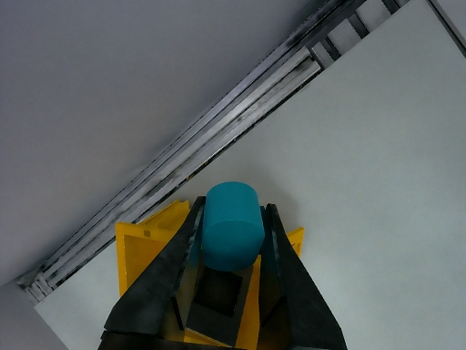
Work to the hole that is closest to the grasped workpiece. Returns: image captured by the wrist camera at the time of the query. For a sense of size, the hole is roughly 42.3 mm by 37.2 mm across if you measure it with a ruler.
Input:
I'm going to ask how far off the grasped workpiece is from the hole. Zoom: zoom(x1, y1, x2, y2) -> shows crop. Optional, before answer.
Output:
zoom(170, 140, 380, 350)
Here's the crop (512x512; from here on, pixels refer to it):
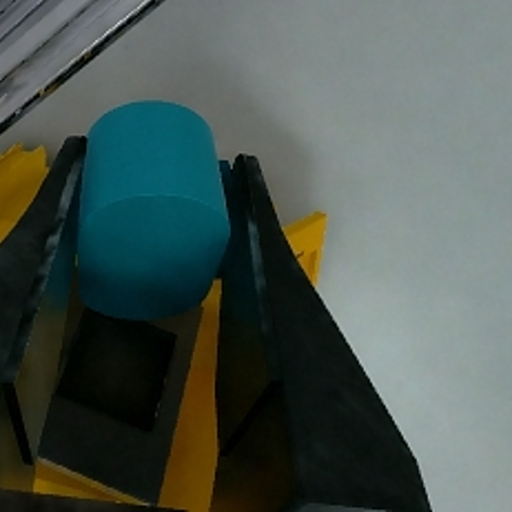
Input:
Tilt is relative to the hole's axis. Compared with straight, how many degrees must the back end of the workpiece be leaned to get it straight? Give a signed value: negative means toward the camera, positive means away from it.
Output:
-4°
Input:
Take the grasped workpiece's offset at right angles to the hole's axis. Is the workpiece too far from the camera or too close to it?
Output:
Too far from the camera, by 10 mm.
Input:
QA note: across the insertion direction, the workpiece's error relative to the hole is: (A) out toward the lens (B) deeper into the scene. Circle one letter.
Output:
B
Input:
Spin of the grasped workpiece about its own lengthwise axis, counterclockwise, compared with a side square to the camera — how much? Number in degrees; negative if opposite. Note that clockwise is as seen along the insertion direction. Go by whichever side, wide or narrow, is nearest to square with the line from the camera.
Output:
10
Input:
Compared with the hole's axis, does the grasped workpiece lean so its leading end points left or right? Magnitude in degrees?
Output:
1° left
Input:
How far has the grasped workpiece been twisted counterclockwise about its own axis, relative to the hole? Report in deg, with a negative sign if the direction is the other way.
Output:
19
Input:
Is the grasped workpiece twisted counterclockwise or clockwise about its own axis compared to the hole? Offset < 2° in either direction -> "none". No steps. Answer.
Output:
Counterclockwise
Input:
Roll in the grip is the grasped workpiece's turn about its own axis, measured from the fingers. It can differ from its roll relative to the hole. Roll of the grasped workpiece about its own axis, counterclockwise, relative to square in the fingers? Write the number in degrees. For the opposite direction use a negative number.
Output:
6
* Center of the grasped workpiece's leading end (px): [138, 272]
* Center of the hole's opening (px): [116, 362]
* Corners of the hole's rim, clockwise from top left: [87, 301], [177, 334], [151, 433], [50, 392]
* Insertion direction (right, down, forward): [-0.09, 0.71, 0.70]
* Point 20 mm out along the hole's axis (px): [118, 346]
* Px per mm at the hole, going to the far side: 2.7
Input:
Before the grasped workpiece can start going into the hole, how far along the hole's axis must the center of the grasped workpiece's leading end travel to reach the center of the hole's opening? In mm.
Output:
Hard to tell from this far: probably 45 to 69 mm. A closer look would help.
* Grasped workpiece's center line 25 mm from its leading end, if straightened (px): [143, 235]
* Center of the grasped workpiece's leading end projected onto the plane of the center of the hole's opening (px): [128, 337]
